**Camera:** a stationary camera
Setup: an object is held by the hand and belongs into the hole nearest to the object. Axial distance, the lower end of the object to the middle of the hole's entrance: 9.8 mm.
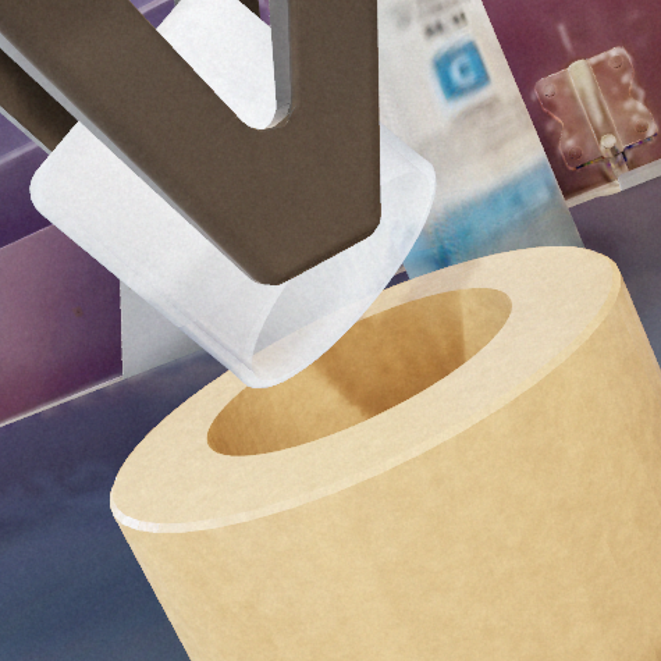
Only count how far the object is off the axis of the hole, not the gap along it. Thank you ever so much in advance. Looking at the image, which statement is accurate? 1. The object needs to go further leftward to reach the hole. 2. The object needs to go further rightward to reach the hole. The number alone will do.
1

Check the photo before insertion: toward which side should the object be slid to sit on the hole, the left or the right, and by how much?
The left, 3 mm

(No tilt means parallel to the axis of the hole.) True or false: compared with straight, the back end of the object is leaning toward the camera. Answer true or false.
true

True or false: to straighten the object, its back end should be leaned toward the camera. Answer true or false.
false

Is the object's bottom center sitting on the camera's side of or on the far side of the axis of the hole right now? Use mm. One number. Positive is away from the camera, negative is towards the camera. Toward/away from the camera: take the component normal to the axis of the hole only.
+7

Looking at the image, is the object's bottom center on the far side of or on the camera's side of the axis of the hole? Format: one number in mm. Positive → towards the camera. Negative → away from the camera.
-7

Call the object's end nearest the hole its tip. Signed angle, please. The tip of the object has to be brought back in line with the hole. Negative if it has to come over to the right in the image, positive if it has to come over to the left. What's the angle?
24°

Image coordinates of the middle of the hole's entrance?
(357, 364)

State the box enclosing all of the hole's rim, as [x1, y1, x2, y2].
[207, 288, 511, 456]

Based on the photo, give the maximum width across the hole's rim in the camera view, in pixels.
336

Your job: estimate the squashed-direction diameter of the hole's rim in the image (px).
93

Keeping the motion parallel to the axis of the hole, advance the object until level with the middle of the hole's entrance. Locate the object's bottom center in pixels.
(369, 341)

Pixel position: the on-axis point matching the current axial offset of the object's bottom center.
(322, 291)
